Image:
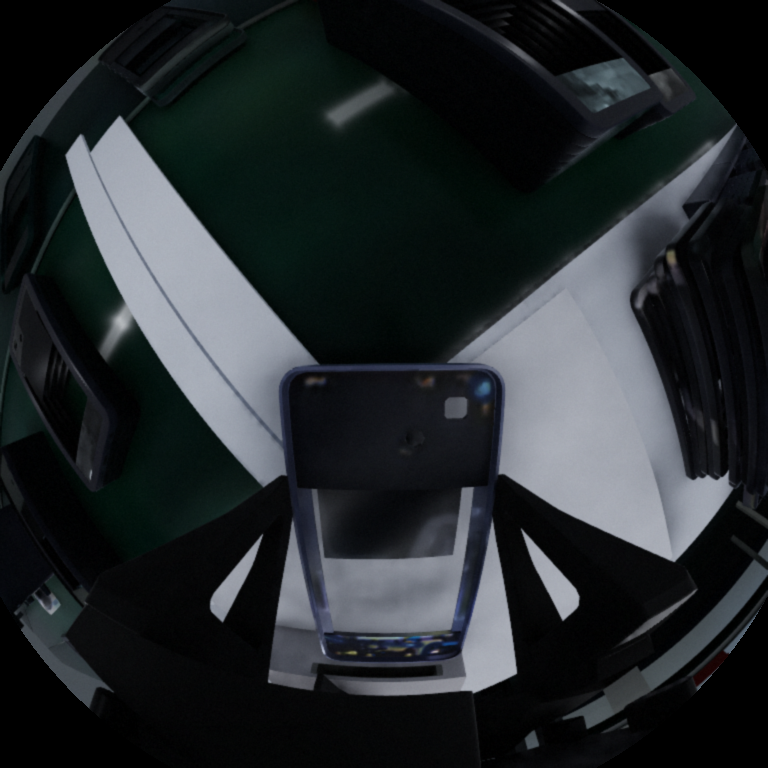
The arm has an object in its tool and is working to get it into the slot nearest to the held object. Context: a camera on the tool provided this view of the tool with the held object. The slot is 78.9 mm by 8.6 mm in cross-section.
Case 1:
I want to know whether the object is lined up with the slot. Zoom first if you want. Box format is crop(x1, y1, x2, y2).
crop(150, 308, 610, 768)
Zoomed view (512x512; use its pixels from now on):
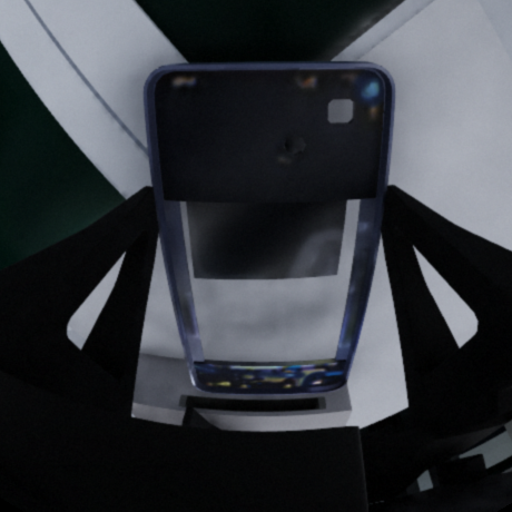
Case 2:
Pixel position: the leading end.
(269, 390)
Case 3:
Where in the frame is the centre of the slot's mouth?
(251, 405)
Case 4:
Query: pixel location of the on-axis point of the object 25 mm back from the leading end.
(270, 366)
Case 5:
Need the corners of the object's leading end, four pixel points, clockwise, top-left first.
(204, 383), (334, 381), (336, 391), (202, 392)
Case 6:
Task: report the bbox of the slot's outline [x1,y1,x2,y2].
[184, 395, 319, 408]
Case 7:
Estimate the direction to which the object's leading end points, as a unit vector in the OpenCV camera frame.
[0.01, 0.99, 0.13]
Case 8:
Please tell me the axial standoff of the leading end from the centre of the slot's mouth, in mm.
32.3
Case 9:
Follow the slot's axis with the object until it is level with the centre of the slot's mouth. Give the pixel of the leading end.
(270, 412)
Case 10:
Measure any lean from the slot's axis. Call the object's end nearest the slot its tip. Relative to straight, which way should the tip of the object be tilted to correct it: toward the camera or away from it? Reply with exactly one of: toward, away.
away
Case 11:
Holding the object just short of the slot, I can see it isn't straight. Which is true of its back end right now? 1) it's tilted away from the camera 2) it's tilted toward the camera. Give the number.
1
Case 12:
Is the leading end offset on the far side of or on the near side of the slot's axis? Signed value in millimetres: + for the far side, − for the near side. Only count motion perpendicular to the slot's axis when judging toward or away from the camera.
-5.9
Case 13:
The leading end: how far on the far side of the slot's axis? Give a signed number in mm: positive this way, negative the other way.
-5.9
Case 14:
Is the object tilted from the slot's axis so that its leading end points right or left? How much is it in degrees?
1° left
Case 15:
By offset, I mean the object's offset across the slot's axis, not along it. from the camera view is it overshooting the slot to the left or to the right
to the right
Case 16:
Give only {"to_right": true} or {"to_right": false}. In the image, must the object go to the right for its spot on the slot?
{"to_right": false}
